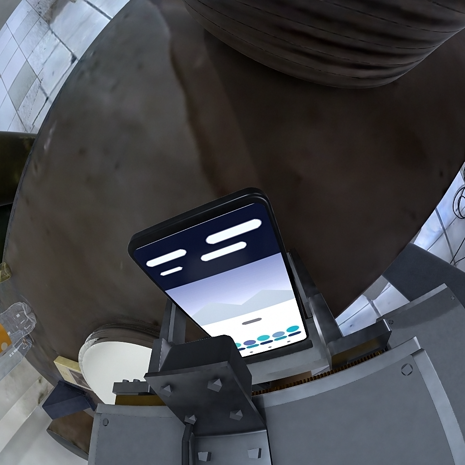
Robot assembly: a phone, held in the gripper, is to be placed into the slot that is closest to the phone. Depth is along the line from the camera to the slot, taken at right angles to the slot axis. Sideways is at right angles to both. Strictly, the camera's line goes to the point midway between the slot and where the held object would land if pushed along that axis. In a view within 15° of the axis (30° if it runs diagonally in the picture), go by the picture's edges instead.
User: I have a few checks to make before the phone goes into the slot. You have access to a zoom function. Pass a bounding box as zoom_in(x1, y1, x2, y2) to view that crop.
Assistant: zoom_in(140, 160, 380, 400)
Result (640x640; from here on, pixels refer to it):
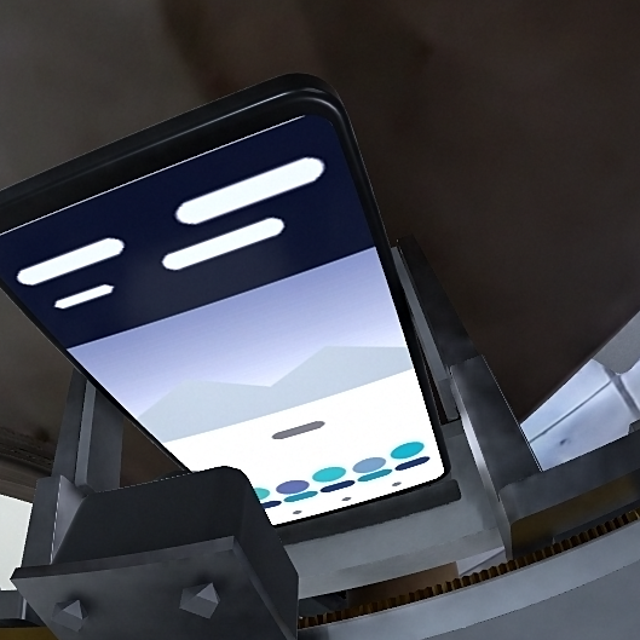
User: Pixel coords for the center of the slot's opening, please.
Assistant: (356, 518)
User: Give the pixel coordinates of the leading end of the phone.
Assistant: (351, 500)
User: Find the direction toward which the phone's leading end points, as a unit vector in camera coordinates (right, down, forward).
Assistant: [0.36, 0.72, 0.60]
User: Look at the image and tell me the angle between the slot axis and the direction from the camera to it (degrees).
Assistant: 26°
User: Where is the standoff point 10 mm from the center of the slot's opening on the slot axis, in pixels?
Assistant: (350, 508)
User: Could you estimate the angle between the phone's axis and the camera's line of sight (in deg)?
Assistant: 24°
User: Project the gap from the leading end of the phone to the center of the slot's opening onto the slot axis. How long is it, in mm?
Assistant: 3 mm
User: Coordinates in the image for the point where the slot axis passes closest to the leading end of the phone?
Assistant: (354, 516)
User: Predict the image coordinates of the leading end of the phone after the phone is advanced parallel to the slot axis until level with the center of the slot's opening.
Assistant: (353, 502)
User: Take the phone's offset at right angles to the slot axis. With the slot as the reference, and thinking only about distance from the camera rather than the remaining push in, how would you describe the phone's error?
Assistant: Further from the camera than the target
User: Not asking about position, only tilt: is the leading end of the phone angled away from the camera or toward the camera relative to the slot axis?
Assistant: Away
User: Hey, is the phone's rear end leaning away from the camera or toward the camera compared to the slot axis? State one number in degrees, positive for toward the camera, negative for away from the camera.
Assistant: +3
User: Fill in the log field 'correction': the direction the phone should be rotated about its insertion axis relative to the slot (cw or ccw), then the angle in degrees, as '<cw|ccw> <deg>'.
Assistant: cw 2
